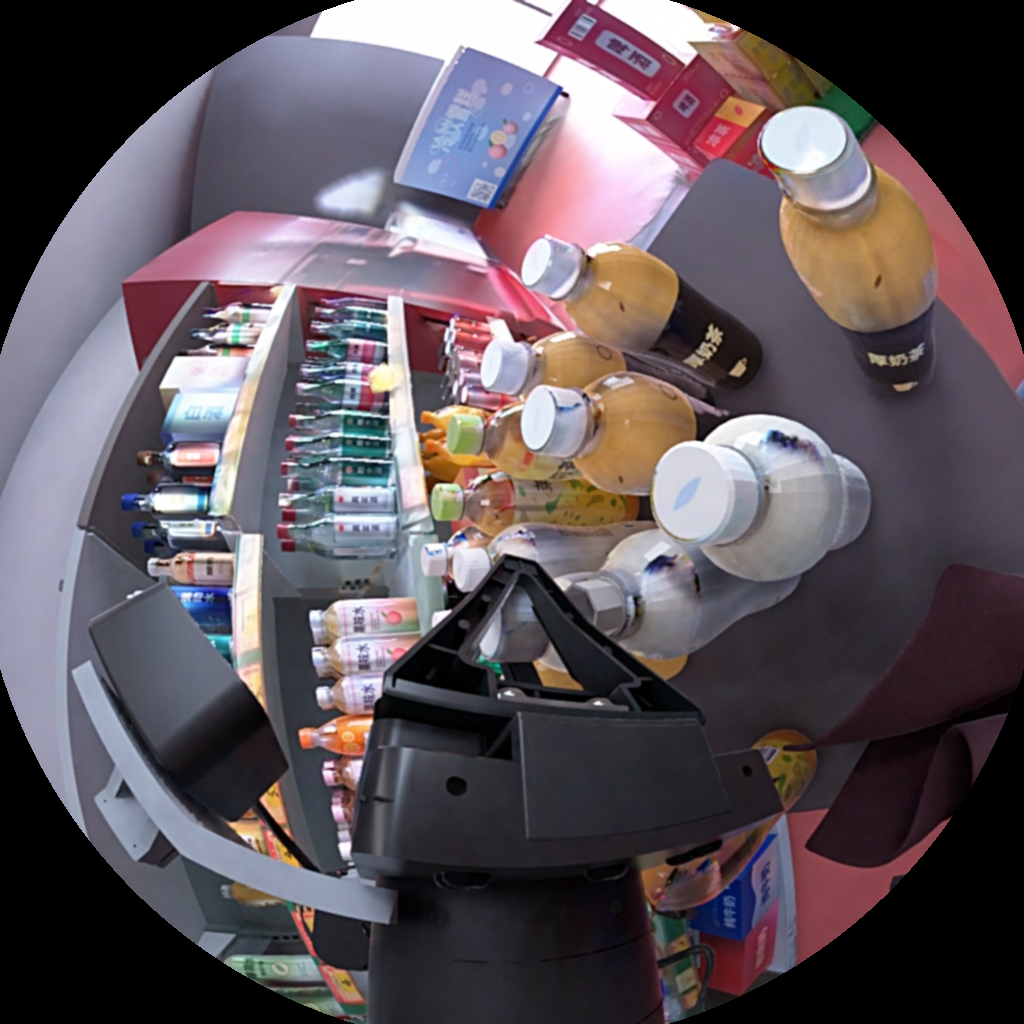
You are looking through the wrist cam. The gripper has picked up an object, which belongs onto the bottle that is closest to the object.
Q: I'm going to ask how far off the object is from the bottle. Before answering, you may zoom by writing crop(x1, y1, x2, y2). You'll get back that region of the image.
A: crop(470, 510, 680, 720)
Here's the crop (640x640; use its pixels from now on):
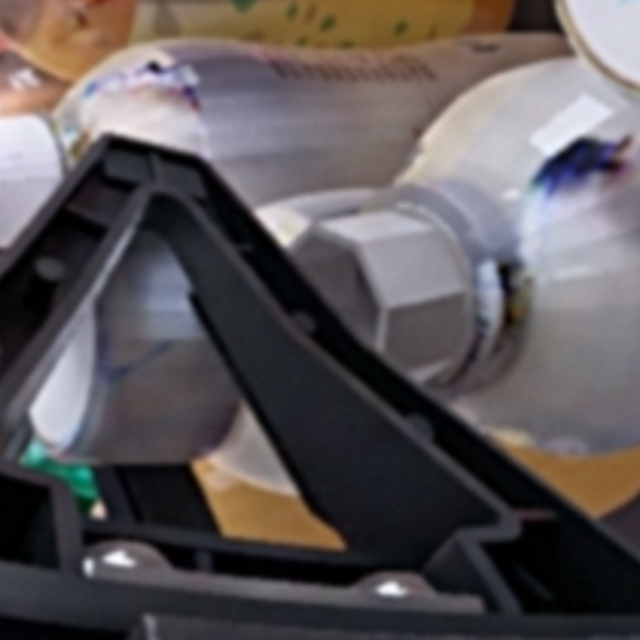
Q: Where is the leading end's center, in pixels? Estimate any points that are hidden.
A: x=196, y=335
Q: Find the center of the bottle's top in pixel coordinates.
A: x=325, y=313
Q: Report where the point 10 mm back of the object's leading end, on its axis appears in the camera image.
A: x=119, y=334
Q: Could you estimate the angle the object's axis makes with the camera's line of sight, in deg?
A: 65
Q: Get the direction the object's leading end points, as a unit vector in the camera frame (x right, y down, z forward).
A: [0.93, 0.12, 0.36]
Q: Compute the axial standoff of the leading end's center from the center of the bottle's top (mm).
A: 23
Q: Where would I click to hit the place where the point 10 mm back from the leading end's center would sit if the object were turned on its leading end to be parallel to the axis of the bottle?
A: x=124, y=346
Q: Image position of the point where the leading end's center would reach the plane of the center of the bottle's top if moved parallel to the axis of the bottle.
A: x=342, y=309
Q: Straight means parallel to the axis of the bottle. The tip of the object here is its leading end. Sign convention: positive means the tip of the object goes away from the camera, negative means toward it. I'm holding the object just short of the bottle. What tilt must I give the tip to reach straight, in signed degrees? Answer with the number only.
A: 6
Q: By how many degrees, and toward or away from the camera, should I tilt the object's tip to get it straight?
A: 6 degrees, away from the camera.
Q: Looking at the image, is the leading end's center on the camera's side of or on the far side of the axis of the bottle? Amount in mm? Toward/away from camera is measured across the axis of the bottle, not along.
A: 4 mm to the camera's side
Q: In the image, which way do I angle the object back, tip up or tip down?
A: Tip up
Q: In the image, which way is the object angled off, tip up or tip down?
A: Tip down
